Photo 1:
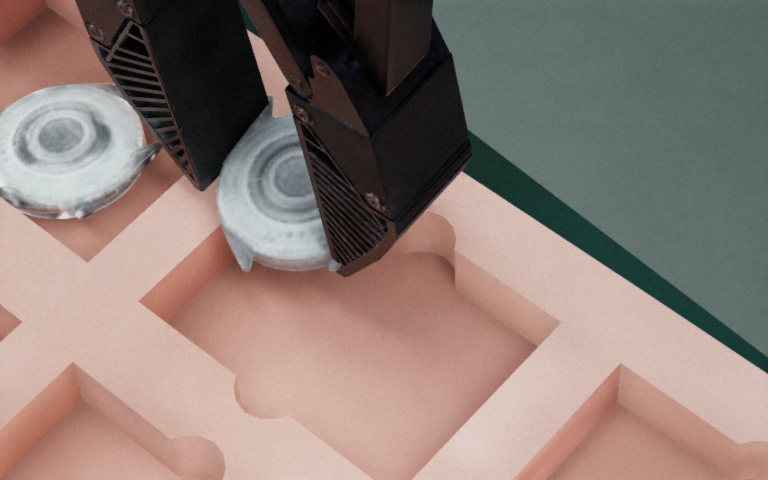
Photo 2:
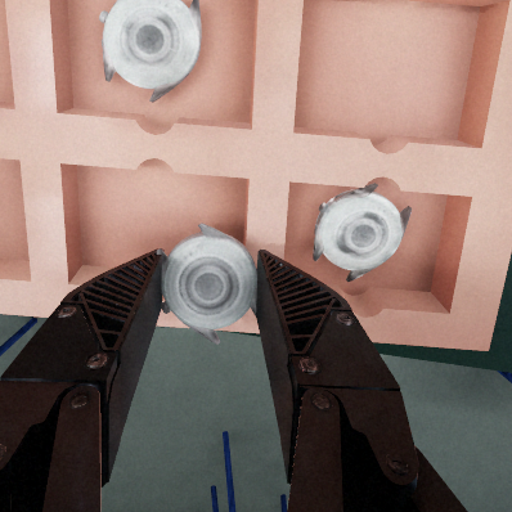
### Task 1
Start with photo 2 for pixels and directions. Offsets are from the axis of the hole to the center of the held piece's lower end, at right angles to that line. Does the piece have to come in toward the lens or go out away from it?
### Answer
in

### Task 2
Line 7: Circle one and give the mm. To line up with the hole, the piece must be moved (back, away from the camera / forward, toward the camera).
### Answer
Forward, toward the camera, 10.6 mm

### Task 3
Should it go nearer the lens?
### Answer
Yes

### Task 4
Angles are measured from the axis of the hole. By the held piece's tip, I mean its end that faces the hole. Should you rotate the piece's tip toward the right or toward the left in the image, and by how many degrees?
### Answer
Toward the left, 2°

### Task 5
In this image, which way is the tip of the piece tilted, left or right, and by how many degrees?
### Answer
Right, 2 degrees

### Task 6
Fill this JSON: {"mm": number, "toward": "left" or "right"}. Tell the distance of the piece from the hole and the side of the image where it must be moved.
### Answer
{"mm": 28.0, "toward": "left"}

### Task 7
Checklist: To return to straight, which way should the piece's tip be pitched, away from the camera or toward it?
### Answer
The tip should be pitched 10° toward the camera.

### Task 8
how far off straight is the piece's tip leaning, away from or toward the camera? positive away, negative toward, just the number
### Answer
+10°

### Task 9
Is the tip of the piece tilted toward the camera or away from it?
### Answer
away
